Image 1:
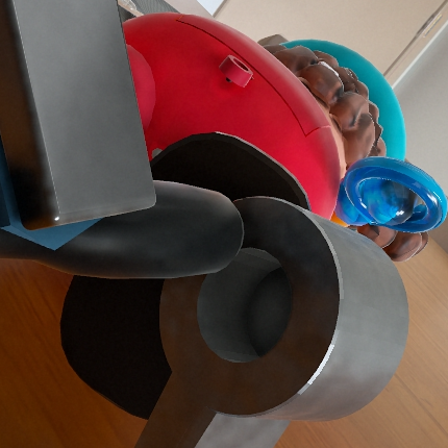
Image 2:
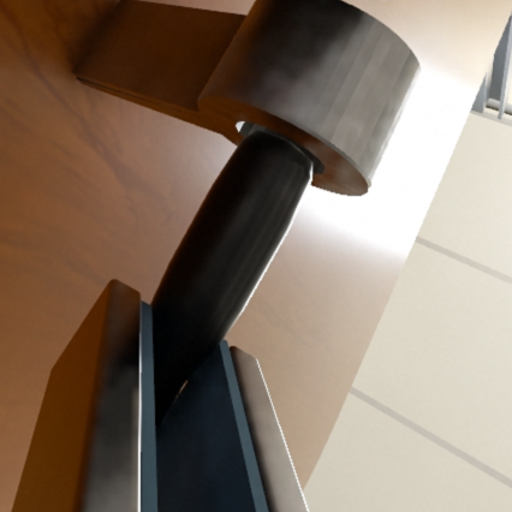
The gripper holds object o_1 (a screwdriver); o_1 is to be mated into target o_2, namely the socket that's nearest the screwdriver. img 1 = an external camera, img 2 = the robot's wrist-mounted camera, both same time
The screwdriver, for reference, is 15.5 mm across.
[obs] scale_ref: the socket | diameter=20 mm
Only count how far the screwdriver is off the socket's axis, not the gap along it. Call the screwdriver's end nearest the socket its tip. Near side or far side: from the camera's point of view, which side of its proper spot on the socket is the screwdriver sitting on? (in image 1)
Far side
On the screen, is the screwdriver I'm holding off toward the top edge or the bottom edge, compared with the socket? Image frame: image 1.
top
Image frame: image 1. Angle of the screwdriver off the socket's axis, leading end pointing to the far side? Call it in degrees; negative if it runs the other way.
6
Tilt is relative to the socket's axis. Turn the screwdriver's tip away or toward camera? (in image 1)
toward
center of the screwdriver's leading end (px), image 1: (219, 232)
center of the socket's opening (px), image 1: (242, 304)
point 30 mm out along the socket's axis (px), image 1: (123, 275)
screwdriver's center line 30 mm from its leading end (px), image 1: (105, 227)
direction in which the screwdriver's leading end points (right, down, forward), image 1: [0.55, -0.04, 0.83]
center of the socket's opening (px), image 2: (279, 148)
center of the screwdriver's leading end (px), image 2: (287, 140)
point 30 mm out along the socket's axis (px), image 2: (207, 287)
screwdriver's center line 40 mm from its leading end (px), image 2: (174, 343)
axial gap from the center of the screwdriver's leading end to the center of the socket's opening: 2 mm
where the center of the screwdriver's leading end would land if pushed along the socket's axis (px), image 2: (291, 133)
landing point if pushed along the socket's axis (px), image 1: (224, 234)
